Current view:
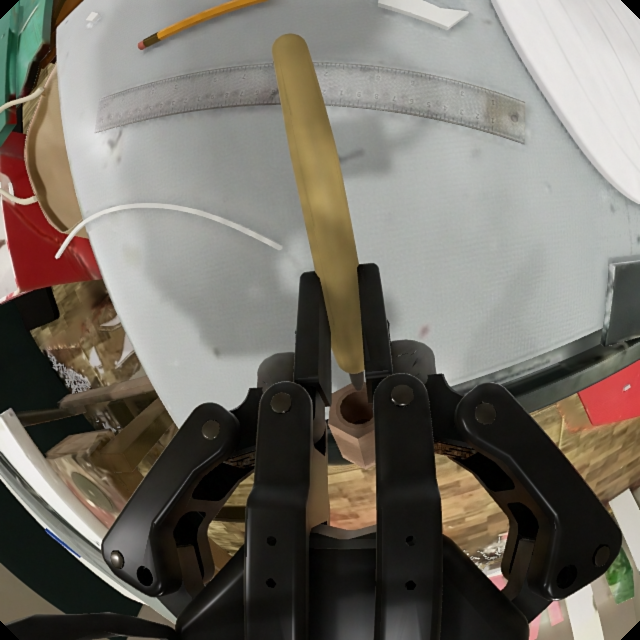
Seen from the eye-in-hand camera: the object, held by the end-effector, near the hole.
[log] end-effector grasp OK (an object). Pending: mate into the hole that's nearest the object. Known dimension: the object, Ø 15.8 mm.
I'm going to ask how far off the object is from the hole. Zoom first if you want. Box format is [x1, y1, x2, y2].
[270, 270, 450, 450]
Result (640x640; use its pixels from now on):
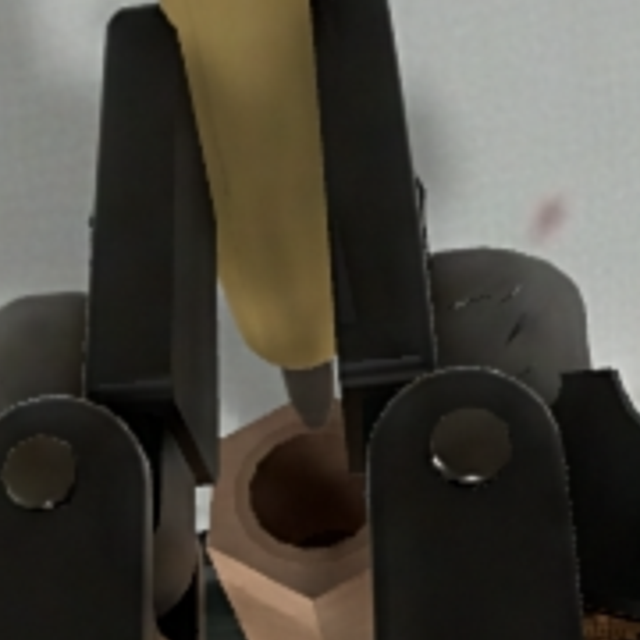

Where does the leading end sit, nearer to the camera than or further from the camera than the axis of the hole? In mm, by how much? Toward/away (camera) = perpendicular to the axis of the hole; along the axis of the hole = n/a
8 mm further

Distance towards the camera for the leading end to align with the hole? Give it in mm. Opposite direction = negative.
8

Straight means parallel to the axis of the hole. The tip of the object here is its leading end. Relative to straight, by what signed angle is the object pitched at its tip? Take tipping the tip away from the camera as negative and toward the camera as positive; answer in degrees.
+4.5°

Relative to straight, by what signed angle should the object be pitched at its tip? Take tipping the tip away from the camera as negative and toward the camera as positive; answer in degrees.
-4.5°
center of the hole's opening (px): (314, 489)
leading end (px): (316, 418)
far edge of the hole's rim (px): (303, 432)
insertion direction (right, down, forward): [0.20, 0.68, 0.71]
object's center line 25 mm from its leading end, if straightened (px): (294, 303)
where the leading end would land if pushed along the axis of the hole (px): (318, 432)
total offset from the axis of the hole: 8 mm
